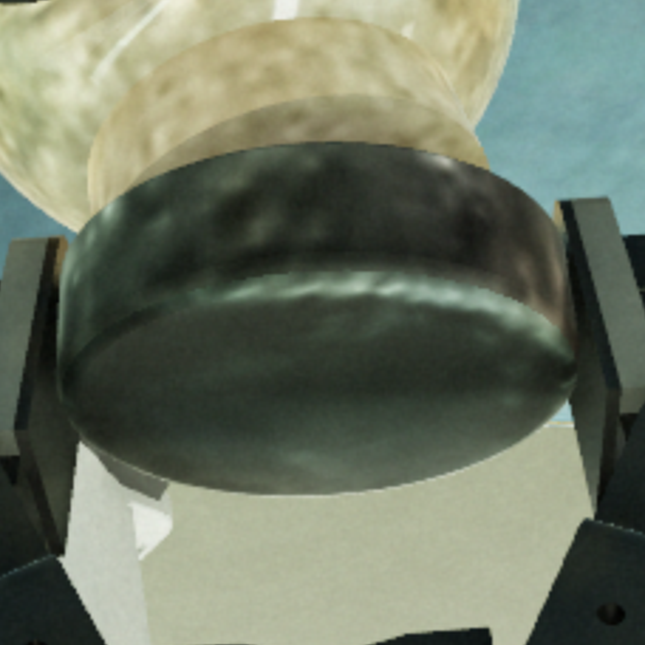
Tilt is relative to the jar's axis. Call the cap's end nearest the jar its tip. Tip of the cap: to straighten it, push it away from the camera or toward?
Away
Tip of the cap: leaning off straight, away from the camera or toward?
Toward
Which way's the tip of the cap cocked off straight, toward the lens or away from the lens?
Toward
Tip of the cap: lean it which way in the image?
Left
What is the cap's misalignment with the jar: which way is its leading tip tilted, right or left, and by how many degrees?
Right, 11 degrees
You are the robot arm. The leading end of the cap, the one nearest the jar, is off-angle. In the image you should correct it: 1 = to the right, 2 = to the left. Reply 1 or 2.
2
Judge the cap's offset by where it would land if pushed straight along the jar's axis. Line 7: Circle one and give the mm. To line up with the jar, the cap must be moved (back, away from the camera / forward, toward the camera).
Back, away from the camera, 2.1 mm
